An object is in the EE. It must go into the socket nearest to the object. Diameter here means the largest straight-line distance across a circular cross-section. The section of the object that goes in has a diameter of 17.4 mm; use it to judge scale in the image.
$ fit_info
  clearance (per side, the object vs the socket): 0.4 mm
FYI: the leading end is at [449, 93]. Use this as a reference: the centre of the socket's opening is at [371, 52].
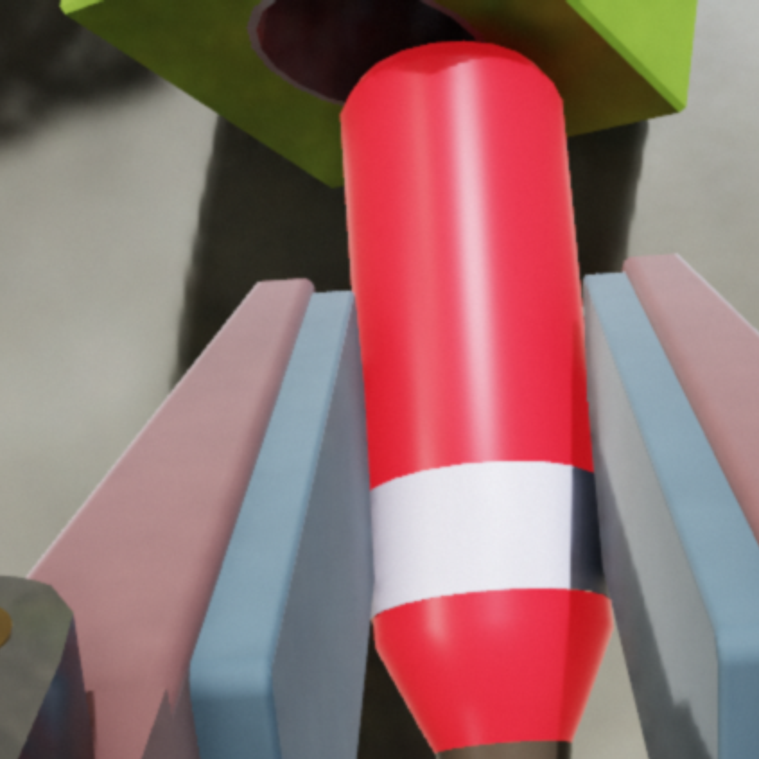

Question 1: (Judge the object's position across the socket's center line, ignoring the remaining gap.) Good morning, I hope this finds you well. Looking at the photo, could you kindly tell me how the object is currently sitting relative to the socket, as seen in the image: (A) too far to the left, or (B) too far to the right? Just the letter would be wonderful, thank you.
B
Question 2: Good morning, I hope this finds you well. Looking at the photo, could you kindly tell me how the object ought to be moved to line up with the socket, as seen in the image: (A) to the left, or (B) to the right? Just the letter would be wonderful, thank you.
A
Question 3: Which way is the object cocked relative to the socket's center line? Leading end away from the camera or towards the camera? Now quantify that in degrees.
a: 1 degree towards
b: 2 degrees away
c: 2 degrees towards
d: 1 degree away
b
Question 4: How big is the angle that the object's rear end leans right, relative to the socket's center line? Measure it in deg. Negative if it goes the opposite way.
11
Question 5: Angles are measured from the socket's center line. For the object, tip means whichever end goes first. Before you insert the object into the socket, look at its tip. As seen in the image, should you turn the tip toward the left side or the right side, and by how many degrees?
The right side, 11 degrees
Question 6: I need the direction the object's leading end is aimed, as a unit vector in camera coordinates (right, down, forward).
[-0.08, -0.98, 0.20]
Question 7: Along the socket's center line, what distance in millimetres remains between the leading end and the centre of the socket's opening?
2.6 mm
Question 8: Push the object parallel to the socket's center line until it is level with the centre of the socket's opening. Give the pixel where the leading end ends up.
[453, 62]
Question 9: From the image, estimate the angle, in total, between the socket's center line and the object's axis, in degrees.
12 degrees
